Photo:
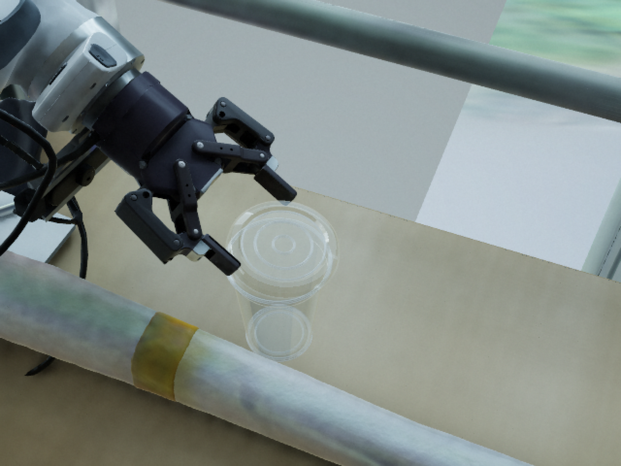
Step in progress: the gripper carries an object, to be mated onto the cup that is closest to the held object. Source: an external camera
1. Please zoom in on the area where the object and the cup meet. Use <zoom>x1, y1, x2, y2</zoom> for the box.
<zoom>200, 140, 430, 370</zoom>
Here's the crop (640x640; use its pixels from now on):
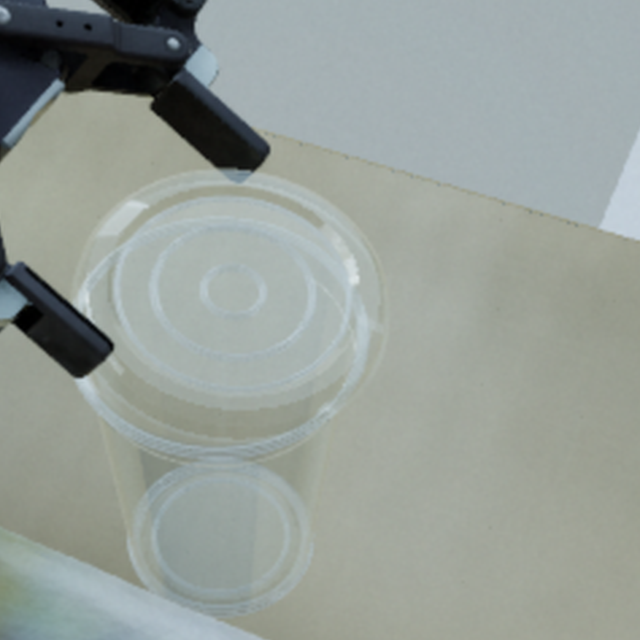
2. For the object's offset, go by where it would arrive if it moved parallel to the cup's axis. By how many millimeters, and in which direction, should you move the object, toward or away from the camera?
1.7 mm away from the camera
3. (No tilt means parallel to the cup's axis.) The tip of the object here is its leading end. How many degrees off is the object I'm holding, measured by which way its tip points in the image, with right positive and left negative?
-5.2°
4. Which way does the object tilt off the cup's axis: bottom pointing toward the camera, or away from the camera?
away
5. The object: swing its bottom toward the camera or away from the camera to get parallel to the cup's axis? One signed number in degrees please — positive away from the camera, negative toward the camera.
-3.4
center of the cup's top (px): (217, 329)
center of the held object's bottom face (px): (231, 306)
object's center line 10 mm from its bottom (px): (234, 287)
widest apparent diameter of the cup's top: 300 px
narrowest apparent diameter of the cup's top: 237 px
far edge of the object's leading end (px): (230, 180)
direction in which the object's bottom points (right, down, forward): [-0.11, 0.58, 0.80]
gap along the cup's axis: 13.7 mm
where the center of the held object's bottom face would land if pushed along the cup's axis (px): (231, 334)
